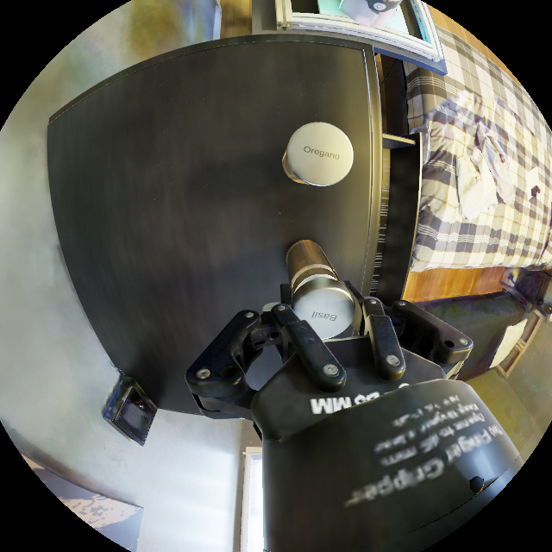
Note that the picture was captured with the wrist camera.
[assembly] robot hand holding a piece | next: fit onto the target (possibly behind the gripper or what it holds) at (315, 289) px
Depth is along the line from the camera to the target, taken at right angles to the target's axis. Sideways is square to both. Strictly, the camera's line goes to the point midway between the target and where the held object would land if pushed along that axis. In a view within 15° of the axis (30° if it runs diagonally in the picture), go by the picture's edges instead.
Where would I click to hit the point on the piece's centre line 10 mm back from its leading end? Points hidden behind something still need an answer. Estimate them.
(323, 313)

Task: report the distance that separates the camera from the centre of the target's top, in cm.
18.1 cm

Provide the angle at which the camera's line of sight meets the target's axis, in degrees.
31 degrees

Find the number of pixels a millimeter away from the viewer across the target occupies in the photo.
1.0

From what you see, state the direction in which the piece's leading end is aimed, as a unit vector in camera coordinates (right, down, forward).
[-0.01, -0.45, 0.89]

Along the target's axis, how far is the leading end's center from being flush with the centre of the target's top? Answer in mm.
28.9 mm

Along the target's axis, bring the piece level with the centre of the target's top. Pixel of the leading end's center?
(314, 285)

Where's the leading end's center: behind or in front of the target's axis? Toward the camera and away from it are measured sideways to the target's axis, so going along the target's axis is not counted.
In front

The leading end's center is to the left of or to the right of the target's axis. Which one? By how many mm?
Left, 0.5 mm

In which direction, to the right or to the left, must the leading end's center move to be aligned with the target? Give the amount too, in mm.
Right, 0.5 mm

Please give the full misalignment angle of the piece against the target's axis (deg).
1 degree
